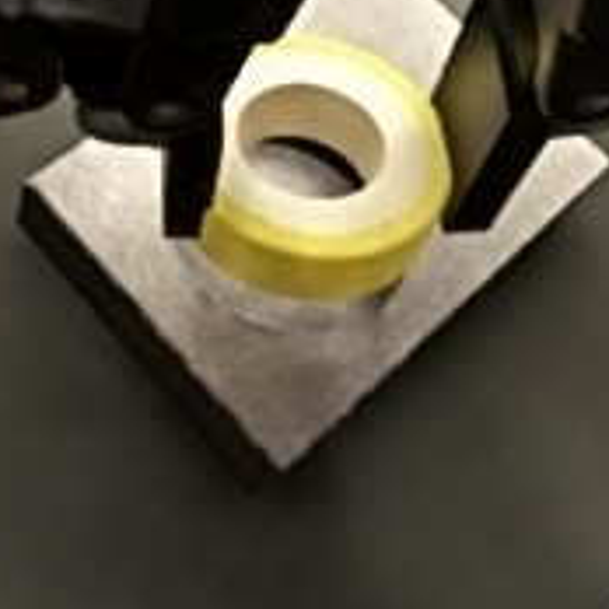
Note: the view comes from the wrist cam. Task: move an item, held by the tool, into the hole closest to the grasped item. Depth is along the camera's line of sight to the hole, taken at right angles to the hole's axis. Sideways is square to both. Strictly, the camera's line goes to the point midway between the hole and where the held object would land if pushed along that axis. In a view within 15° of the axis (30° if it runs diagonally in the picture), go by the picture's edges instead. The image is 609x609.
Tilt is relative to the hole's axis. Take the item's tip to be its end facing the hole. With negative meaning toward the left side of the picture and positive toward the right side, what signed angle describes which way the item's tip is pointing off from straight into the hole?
+8°
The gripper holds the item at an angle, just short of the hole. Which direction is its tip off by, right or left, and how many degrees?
Right, 8 degrees
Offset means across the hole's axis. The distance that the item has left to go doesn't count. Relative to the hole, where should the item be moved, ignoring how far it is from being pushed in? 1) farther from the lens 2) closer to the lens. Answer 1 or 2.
1
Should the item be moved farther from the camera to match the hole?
Yes
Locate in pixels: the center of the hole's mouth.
(286, 218)
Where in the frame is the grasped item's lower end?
(297, 190)
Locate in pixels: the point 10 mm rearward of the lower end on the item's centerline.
(308, 157)
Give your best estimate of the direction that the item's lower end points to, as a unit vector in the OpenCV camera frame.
[-0.02, 0.53, 0.85]
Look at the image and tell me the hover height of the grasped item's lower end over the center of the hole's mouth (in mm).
16 mm
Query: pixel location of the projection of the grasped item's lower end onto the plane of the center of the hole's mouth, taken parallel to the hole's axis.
(270, 232)
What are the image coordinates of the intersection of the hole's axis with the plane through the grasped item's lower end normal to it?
(314, 176)
